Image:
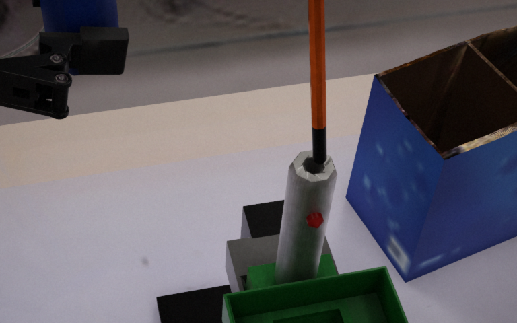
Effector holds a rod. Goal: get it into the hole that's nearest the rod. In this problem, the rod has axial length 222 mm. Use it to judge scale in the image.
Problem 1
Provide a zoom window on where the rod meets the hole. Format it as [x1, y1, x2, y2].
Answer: [270, 110, 370, 210]
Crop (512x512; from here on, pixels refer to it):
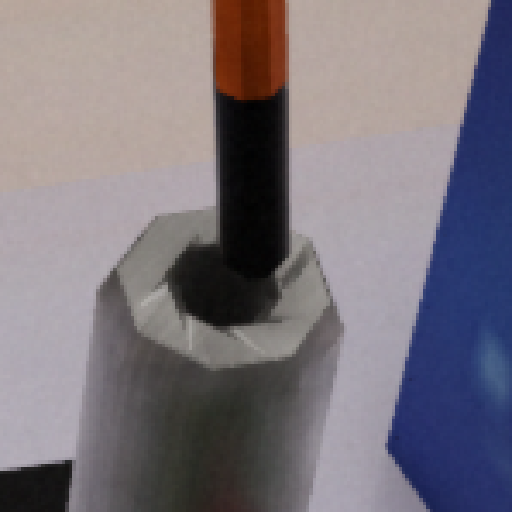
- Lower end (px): [254, 268]
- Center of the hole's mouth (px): [224, 284]
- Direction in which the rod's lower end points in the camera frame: [0.07, 0.69, 0.72]
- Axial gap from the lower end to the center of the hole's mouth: 2 mm
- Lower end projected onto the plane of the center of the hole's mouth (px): [252, 282]
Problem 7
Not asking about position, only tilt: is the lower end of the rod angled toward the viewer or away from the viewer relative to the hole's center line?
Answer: Toward
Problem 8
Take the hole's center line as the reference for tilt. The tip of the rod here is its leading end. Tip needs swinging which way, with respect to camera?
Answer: Away from the camera.
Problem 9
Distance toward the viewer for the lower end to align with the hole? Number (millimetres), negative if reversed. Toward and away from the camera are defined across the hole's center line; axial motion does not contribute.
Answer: 1
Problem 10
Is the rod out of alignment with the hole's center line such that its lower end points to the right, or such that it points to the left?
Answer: Right
